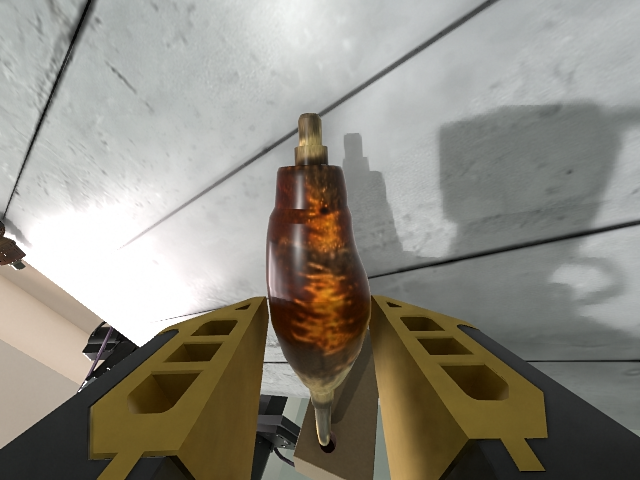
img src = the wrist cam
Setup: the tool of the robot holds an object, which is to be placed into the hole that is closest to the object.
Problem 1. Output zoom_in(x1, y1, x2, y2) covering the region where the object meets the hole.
zoom_in(280, 380, 380, 480)
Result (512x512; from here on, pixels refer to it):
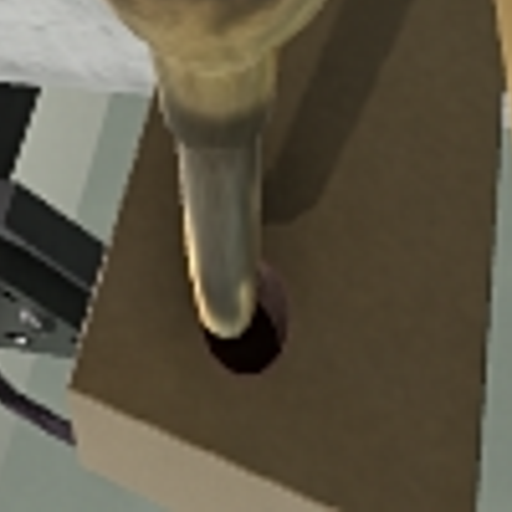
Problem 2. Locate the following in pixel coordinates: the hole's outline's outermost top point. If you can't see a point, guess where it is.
[243, 256]
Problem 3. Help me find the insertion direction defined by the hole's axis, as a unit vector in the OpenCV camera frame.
[-0.02, 0.82, 0.57]
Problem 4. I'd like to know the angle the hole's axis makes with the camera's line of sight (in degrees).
12°
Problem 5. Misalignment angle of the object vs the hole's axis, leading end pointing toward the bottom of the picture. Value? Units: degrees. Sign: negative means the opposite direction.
18
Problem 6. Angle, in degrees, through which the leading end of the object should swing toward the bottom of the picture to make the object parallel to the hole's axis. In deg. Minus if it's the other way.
-18
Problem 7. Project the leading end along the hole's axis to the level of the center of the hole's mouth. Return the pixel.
[226, 317]
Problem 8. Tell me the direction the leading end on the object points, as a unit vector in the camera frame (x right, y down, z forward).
[0.05, 0.96, 0.28]
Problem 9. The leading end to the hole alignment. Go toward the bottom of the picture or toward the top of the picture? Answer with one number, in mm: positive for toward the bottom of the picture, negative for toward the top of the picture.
0
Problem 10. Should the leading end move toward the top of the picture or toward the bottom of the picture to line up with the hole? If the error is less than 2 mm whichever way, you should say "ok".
ok
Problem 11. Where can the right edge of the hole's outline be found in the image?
[288, 314]
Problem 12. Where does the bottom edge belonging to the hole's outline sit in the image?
[246, 375]
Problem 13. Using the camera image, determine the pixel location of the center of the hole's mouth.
[245, 313]
